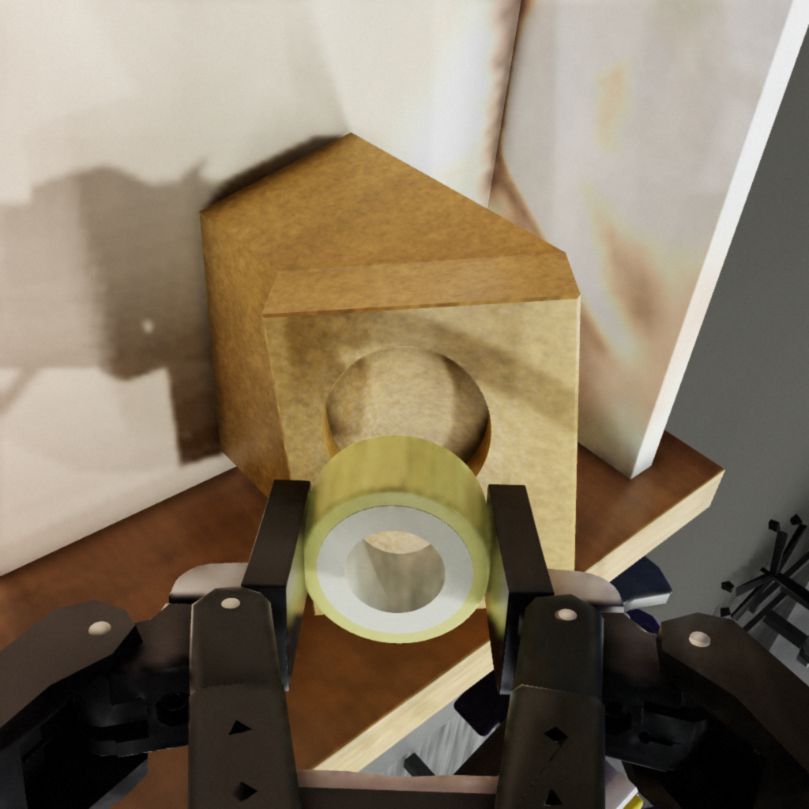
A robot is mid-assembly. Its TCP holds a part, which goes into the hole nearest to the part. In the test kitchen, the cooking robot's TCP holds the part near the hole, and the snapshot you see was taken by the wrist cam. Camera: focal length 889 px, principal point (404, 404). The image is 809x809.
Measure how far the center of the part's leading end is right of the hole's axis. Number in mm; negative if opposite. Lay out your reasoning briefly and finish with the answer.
Leading end at (398, 514), hole at (406, 432)
Gap along the axis ≈ 26.7 mm
Pushed straight in, it lands at (402, 442)
Its miss has a component of 3.6 px left
Scale that way ≈ 4.41 px/mm
Offset = 3.6 / 4.41 = 0.8 mm
=> -0.8
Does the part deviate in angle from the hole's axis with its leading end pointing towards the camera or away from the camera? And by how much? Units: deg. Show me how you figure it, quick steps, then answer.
If it were straight, the part would be seen about 38° from end-on
It's seen about 42° from end-on
Its tail end leans 42 - 38 = 4° away from the camera, so its leading end points towards the camera
=> towards, 4°
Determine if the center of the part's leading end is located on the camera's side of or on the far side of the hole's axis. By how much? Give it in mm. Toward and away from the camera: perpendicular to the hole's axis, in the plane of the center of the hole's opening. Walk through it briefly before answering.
Leading end at (398, 514), hole at (406, 432)
Gap along the axis ≈ 26.7 mm
Pushed straight in, it lands at (402, 442)
Its miss has a component of 10.0 px away from the camera
Scale that way ≈ 3.72 px/mm
Offset = 10.0 / 3.72 = 2.7 mm
=> far side, 2.7 mm
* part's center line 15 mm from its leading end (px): (396, 568)
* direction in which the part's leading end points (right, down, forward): [0.02, -0.58, 0.82]
